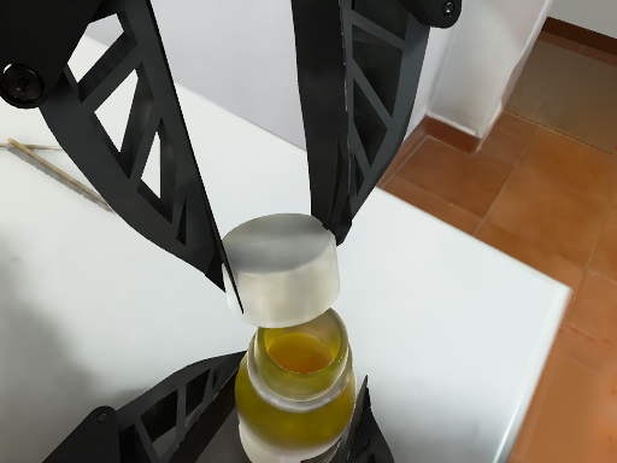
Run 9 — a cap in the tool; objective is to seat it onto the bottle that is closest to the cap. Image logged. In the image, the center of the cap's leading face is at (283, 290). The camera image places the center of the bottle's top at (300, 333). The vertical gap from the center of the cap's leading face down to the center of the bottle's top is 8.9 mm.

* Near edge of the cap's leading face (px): (274, 329)
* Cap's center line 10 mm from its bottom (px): (279, 260)
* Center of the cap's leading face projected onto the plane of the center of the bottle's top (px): (282, 306)
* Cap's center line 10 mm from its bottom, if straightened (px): (285, 269)

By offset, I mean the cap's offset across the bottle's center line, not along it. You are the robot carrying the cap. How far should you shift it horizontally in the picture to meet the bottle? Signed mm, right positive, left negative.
+5.6 mm

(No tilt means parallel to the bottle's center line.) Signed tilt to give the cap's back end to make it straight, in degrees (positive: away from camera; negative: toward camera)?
-20°

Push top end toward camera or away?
toward

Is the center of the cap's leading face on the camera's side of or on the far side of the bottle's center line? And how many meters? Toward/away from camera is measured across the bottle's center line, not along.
Far side, 0.0082 m

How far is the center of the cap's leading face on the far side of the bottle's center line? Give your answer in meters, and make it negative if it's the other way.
+0.0082

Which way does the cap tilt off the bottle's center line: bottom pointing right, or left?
Right

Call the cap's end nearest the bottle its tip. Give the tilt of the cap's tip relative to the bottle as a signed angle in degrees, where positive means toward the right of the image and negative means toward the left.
+11°
